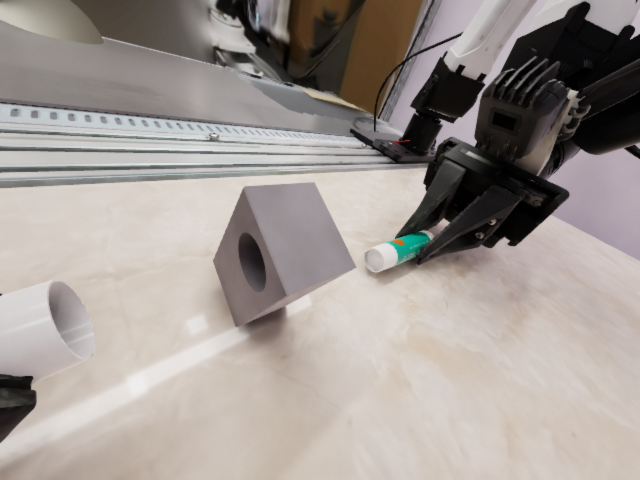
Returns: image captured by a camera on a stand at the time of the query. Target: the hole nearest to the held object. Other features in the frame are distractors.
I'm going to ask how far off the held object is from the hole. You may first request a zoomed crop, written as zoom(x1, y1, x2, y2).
zoom(0, 80, 390, 470)
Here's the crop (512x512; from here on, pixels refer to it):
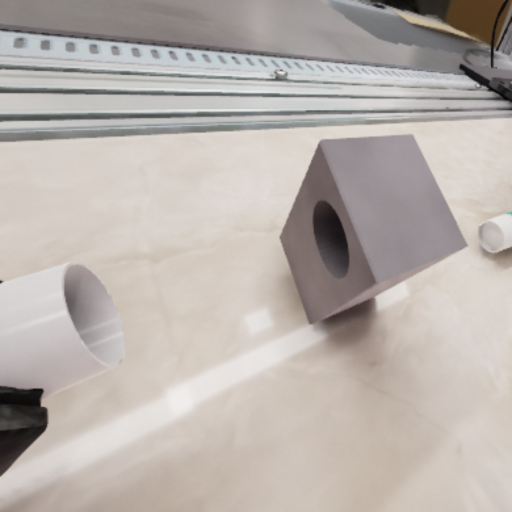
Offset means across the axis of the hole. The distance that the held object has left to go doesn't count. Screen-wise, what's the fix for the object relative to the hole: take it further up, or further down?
Take it further up on the screen.
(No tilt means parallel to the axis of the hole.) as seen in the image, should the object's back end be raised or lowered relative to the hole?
it should be raised.
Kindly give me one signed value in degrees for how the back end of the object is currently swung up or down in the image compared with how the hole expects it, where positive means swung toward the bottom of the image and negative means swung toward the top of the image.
+6°
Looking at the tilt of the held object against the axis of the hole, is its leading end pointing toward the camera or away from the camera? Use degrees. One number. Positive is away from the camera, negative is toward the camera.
-6
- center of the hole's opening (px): (329, 240)
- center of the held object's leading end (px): (97, 313)
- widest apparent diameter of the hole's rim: 82 px
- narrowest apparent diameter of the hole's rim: 30 px
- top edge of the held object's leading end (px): (75, 261)
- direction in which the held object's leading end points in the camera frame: [0.79, -0.32, 0.53]
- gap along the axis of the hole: 42.5 mm
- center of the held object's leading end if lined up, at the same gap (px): (94, 305)
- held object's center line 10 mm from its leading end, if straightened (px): (3, 340)
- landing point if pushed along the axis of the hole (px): (330, 246)
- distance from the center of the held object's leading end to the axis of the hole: 1.7 mm
